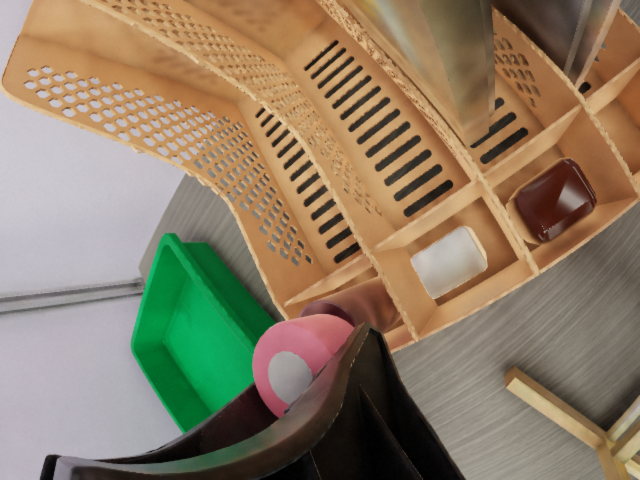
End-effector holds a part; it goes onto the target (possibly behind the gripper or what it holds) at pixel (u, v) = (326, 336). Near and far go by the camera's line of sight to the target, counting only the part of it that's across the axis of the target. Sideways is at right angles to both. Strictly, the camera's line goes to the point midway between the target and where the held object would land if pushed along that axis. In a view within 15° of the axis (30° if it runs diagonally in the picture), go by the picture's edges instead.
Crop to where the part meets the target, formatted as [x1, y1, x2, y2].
[220, 220, 450, 450]
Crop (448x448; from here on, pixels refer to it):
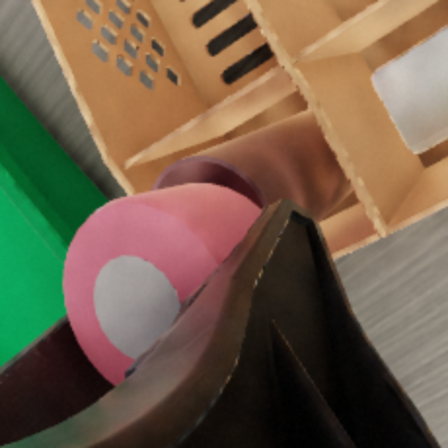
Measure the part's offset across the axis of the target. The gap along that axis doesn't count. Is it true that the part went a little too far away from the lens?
No
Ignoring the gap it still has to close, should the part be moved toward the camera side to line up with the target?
No
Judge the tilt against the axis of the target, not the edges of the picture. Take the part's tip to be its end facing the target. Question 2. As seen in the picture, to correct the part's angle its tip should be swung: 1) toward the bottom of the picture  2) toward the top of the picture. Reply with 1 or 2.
2
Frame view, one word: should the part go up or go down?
up
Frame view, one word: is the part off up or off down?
down
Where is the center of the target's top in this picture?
x=206, y=226
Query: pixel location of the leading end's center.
x=206, y=279
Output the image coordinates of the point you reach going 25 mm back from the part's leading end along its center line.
x=136, y=309
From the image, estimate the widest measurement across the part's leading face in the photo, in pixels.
193 px
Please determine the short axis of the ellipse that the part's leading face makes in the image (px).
159 px
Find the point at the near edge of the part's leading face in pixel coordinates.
x=280, y=232
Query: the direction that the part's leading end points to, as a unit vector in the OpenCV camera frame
[0.55, 0.08, 0.83]
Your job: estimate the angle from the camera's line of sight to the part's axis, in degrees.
36°
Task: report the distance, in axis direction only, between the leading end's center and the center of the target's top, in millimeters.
32.8 mm
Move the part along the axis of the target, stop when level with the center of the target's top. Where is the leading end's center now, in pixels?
x=265, y=234
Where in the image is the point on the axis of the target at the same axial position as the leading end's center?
x=139, y=264
